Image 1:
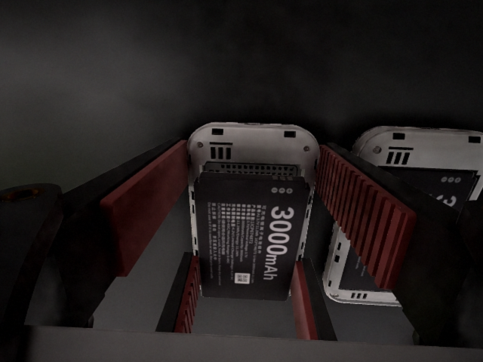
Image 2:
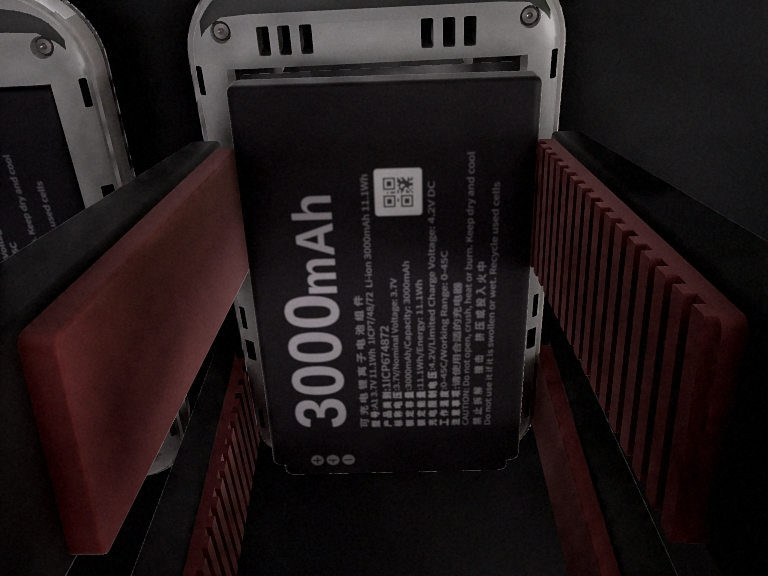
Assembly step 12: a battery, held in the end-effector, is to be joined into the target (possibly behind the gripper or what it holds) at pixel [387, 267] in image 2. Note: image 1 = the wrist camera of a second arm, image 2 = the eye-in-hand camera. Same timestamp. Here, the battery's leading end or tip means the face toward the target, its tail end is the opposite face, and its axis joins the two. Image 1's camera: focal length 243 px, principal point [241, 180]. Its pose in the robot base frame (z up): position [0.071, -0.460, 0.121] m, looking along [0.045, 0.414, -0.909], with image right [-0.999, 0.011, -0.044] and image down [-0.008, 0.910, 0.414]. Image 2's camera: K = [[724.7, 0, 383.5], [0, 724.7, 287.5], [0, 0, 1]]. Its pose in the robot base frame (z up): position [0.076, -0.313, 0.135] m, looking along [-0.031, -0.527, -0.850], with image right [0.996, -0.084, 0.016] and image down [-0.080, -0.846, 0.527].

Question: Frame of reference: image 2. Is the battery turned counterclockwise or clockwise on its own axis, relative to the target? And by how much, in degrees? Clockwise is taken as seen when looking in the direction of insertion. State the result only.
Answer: clockwise, 1 degree

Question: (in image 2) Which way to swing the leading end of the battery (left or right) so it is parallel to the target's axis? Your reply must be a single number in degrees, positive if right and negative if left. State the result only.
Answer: -1

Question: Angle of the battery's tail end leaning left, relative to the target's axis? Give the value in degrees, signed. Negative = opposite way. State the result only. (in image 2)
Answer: 1

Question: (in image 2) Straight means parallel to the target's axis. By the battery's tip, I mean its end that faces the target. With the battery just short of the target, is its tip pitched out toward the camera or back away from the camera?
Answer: Back away from the camera

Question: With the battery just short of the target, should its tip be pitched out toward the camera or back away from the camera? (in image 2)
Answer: Out toward the camera
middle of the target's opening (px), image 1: [248, 231]
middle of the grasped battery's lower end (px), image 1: [247, 240]
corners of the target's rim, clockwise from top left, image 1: [198, 159], [306, 163], [288, 287], [204, 282]
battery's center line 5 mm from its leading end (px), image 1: [247, 247]
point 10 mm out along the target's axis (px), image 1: [248, 243]
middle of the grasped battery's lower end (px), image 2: [390, 287]
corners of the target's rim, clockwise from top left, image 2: [223, 67], [529, 51], [508, 415], [282, 426]
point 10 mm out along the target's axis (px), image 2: [388, 295]
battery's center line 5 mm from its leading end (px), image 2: [390, 300]
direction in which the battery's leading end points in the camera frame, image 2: [0.00, -0.45, 0.89]
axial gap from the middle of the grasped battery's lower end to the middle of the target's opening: 7.5 mm
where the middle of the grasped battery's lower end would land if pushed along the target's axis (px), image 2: [389, 266]
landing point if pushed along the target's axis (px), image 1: [248, 231]

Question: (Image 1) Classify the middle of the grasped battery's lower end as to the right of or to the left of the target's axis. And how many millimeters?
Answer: left, 0.4 mm

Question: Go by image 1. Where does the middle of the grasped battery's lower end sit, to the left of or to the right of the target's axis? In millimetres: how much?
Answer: left, 0.4 mm

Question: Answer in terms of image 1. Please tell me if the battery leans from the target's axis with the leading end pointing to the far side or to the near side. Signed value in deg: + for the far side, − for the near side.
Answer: -5

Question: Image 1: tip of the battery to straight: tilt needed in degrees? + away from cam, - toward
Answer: +5°
